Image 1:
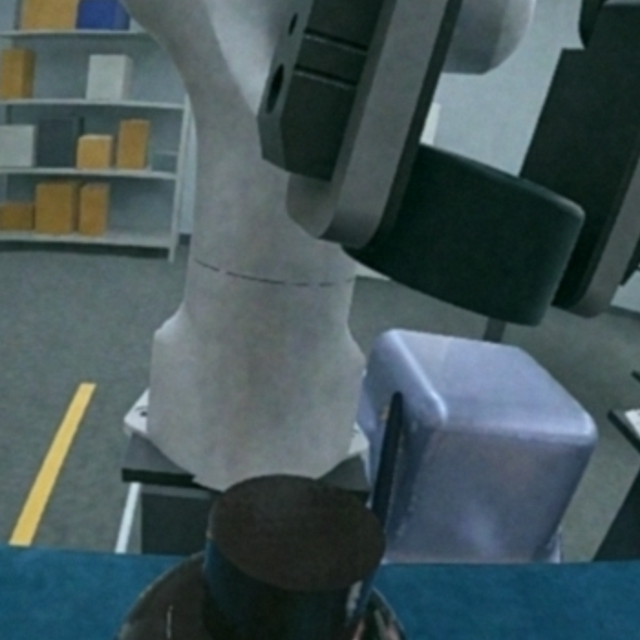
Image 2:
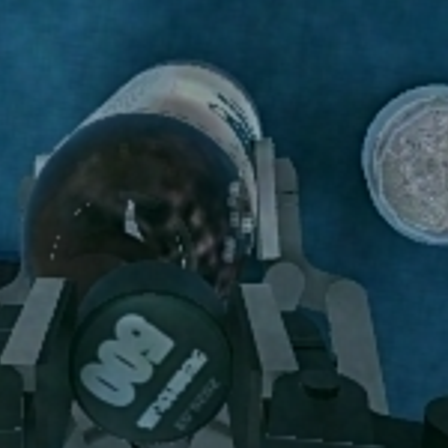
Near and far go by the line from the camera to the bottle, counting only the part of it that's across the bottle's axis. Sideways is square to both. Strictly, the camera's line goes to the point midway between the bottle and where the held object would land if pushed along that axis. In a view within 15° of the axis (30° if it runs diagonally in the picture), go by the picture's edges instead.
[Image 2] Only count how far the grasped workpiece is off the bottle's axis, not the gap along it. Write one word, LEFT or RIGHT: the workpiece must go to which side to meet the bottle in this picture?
LEFT

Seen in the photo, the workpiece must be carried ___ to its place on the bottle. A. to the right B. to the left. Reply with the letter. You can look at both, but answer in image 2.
B

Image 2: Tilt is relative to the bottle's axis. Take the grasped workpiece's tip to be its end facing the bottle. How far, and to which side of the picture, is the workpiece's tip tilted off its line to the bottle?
6° to the left

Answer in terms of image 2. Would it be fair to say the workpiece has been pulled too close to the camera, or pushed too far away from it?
pulled
